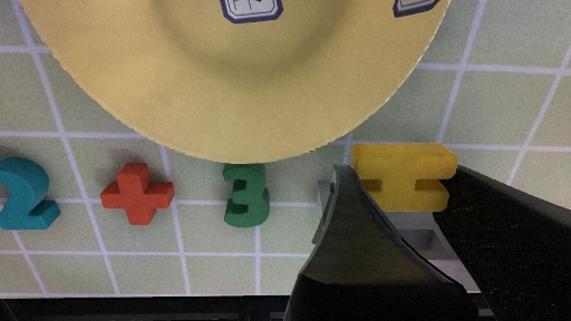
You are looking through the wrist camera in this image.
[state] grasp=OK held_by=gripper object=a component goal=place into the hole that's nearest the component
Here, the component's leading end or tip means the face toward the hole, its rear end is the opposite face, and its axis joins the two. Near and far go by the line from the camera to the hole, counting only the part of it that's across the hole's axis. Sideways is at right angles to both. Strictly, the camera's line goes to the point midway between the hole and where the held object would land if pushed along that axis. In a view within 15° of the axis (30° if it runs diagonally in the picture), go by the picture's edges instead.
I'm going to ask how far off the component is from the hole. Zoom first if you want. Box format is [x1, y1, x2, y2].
[270, 60, 490, 280]
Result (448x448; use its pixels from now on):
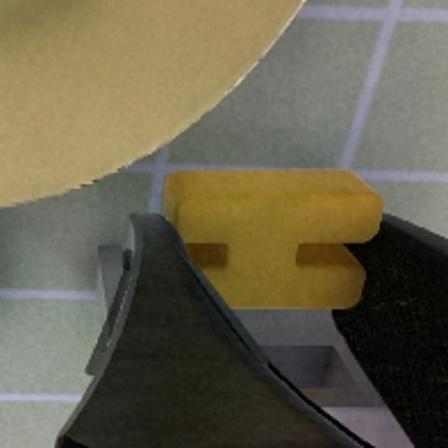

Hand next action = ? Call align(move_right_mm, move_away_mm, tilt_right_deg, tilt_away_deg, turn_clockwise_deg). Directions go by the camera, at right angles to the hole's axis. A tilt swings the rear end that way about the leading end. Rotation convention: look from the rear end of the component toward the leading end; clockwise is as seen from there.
align(3.5, 2.6, 1, -3, 0)

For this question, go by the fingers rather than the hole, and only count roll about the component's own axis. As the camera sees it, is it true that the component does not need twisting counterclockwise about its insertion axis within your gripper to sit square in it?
No

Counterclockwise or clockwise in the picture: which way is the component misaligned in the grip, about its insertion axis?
clockwise
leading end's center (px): [251, 293]
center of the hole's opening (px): [257, 365]
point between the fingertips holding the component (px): [247, 253]
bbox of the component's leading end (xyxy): [155, 277, 356, 311]
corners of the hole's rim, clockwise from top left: [164, 345], [333, 345], [359, 388], [174, 387]
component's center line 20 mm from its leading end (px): [268, 194]
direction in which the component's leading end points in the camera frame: [0.01, 0.90, 0.43]
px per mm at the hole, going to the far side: 3.3
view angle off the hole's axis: 49 degrees
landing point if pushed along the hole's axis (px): [237, 369]
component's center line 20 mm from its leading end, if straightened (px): [269, 197]
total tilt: 3 degrees
